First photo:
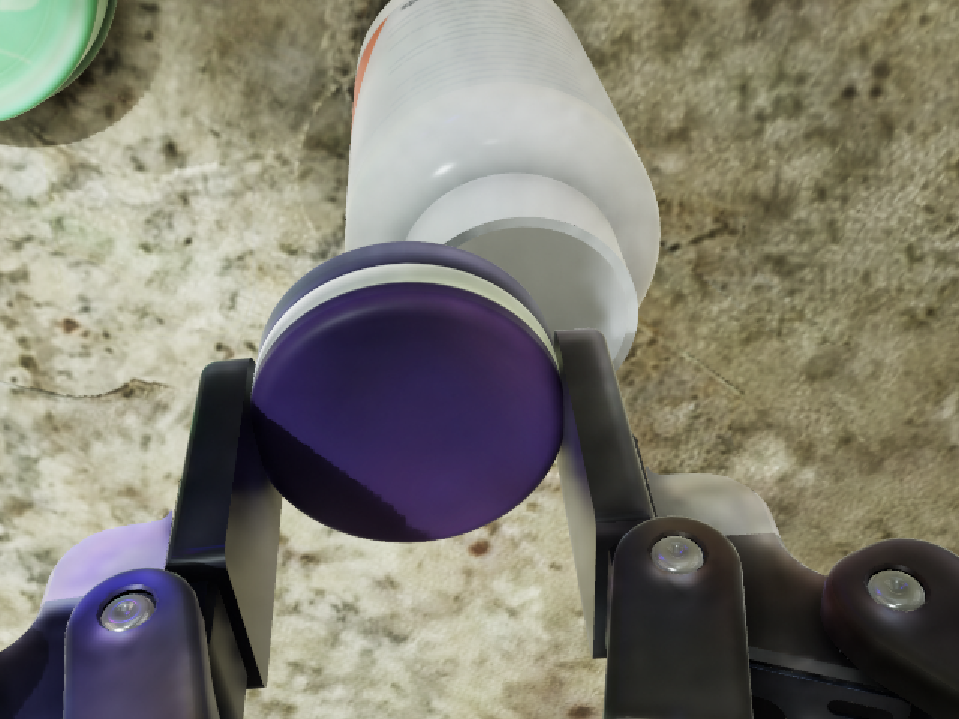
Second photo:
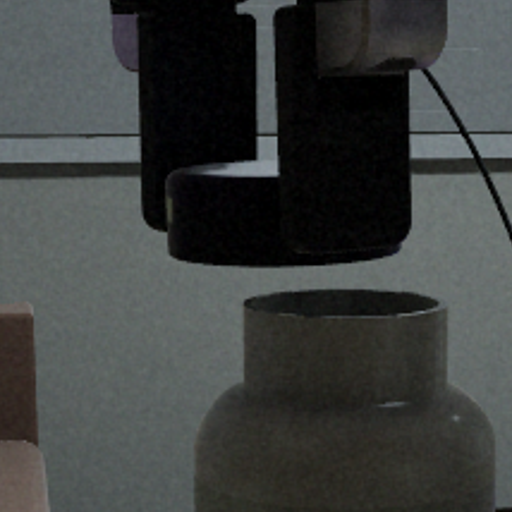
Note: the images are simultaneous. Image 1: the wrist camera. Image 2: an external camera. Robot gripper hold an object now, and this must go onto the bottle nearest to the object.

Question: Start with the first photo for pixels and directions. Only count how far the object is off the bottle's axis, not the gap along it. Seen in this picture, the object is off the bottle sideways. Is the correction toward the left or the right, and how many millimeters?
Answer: Toward the right, 16.1 mm

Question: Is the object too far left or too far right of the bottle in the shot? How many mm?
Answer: Left, 16.1 mm
